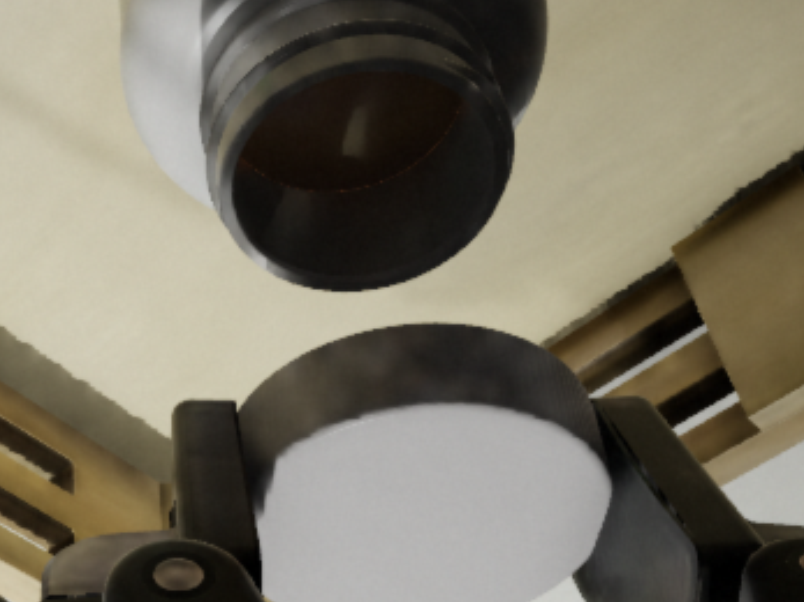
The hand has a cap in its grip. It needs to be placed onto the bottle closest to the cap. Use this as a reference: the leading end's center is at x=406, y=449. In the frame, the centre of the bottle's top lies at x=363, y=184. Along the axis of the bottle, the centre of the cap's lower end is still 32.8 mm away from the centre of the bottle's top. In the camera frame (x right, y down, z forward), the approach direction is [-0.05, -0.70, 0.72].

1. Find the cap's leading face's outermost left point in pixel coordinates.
x=227, y=482
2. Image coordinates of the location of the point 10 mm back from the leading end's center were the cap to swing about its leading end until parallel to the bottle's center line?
x=422, y=519
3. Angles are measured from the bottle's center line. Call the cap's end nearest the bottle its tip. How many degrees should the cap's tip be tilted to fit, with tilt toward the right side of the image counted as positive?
-2.7°
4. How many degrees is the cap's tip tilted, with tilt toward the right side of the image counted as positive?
2.7°
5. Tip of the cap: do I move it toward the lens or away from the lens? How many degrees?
Away from the lens, 3.1°
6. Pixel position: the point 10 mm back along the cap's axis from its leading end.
x=418, y=522
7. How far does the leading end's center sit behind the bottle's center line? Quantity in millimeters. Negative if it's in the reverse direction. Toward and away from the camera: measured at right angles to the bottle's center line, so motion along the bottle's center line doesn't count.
11.6
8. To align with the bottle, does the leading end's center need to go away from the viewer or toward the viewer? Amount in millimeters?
toward, 11.6 mm
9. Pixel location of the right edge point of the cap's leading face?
x=594, y=415
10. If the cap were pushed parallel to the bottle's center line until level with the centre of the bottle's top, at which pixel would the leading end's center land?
x=363, y=259
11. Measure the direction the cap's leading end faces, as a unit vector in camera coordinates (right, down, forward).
[-0.02, -0.74, 0.67]
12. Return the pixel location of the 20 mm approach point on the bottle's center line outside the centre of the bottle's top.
x=390, y=293
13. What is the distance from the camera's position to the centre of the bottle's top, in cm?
18.6 cm
